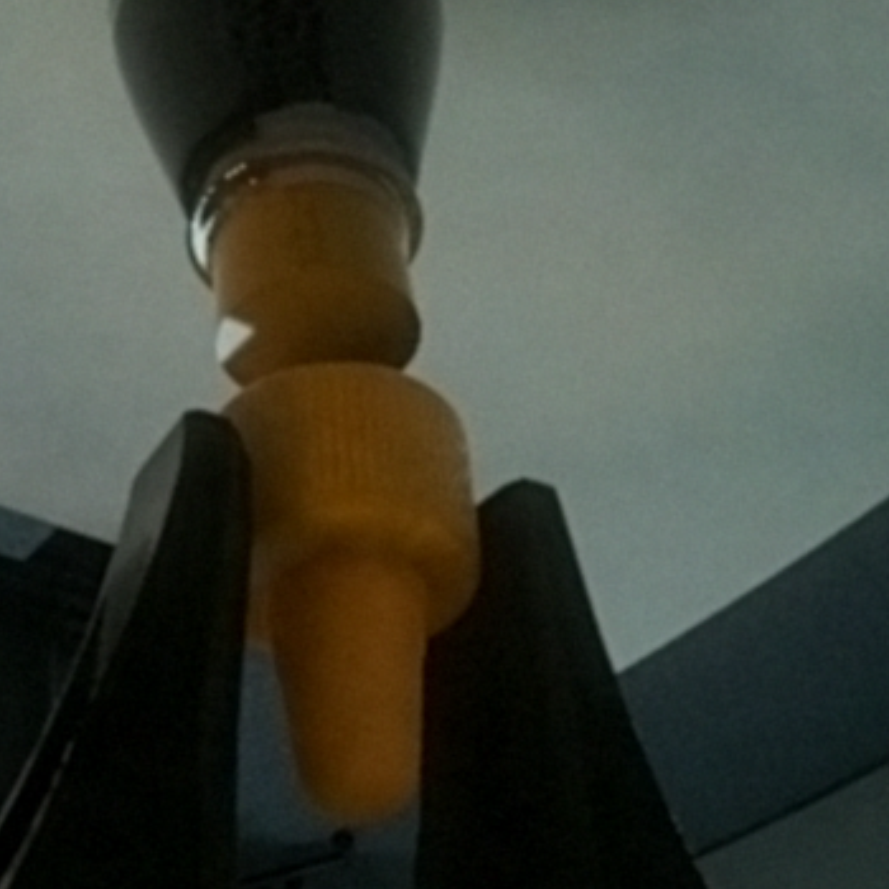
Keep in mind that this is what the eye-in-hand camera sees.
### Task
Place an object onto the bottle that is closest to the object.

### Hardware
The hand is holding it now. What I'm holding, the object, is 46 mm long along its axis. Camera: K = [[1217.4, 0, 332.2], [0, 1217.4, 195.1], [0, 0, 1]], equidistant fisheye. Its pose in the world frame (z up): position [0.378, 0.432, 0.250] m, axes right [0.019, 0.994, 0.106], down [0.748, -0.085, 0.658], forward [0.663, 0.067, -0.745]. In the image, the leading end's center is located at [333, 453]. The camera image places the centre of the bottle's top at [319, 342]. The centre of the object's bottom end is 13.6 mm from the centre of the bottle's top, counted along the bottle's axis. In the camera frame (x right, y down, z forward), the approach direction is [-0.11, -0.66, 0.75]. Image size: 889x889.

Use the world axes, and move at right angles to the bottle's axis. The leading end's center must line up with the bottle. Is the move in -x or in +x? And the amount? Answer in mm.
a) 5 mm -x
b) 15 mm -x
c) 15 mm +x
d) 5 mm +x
a
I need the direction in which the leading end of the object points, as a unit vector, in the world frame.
[0.07, 0.05, -1.00]
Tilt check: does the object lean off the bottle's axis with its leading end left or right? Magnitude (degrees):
right, 2°
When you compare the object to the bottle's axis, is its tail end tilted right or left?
left
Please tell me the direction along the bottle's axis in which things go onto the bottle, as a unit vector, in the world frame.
[0.00, 0.00, -1.00]
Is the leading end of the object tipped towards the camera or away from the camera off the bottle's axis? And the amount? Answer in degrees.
away, 4°
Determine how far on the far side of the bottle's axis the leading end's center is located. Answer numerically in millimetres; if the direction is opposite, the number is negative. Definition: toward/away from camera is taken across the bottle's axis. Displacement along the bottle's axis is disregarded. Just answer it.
5
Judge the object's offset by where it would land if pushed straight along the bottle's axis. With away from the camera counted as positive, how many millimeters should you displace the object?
-5 mm
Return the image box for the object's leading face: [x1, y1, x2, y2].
[199, 359, 466, 533]
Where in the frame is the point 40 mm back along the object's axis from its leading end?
[357, 760]
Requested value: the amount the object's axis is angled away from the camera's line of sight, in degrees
50°
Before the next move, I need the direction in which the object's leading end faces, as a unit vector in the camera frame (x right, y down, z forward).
[-0.06, -0.61, 0.79]
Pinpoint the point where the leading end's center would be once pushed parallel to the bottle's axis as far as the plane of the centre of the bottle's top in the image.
[321, 366]
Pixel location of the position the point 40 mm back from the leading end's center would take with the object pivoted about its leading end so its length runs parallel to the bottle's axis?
[376, 769]
